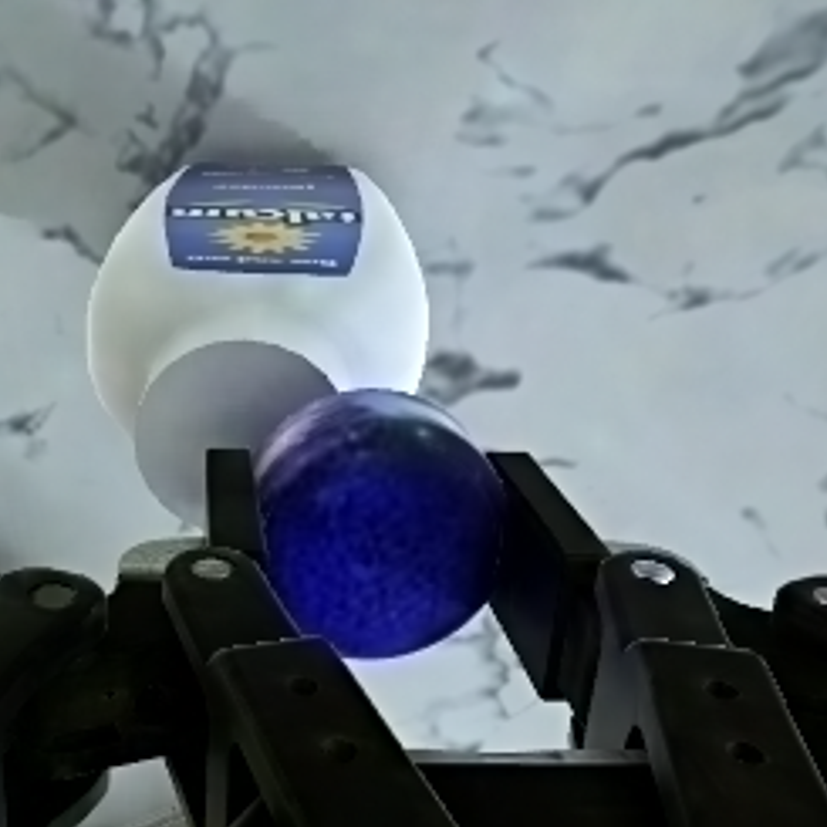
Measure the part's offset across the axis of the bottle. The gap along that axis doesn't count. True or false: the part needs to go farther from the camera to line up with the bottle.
False
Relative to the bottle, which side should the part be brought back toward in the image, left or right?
Left
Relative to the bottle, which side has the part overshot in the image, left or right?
Right
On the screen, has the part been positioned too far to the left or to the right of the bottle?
It has been positioned too far to the right.
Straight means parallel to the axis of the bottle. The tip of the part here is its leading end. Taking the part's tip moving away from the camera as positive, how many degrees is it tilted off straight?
3°
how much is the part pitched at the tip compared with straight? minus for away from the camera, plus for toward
-3°
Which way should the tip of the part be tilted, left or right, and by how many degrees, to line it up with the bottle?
Right, 7 degrees
